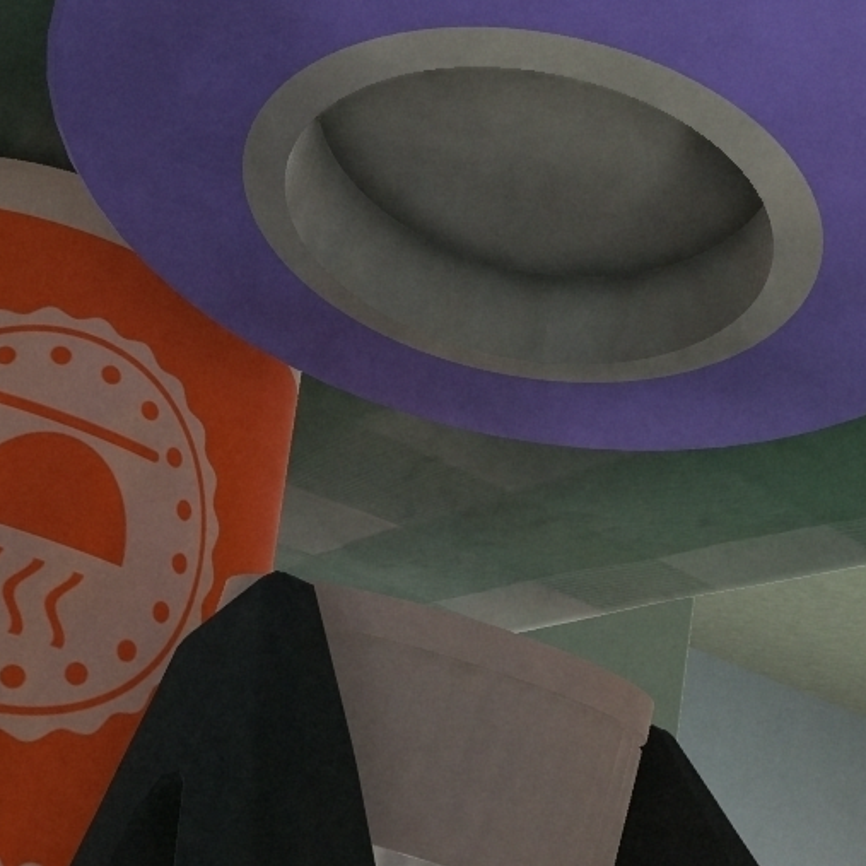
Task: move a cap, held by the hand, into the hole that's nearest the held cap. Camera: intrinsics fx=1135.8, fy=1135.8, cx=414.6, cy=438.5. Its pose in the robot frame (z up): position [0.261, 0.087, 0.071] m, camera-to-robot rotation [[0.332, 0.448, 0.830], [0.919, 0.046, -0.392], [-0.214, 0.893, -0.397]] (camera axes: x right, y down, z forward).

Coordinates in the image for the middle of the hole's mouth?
(520, 242)
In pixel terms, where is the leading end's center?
(435, 649)
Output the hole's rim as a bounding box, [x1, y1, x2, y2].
[284, 68, 772, 364]
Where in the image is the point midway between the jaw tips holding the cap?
(441, 681)
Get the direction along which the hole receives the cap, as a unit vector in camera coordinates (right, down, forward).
[0.21, -0.89, 0.40]
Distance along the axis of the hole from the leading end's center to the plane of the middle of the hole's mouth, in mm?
28.7 mm
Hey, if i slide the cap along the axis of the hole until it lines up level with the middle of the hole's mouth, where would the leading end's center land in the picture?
(496, 362)
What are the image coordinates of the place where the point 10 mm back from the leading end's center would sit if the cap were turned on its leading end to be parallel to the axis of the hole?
(410, 765)
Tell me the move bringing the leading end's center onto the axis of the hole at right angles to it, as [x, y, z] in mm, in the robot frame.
[-19.4, 7.6, 0.0]
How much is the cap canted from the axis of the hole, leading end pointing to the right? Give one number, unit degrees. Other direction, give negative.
3
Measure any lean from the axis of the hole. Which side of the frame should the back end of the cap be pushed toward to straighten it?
Right
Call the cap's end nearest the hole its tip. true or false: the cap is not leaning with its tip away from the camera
true
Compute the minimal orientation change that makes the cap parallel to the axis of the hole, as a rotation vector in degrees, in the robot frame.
[-5, -3, 0]
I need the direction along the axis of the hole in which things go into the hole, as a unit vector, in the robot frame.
[0.00, 0.00, -1.00]
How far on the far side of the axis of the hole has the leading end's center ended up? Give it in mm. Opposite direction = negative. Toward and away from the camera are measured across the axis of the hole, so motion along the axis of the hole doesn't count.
20.8
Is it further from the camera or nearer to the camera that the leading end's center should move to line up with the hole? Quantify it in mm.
20.8 mm nearer
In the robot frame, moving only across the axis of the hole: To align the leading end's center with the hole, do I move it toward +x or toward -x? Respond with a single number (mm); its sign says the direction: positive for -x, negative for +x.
19.4
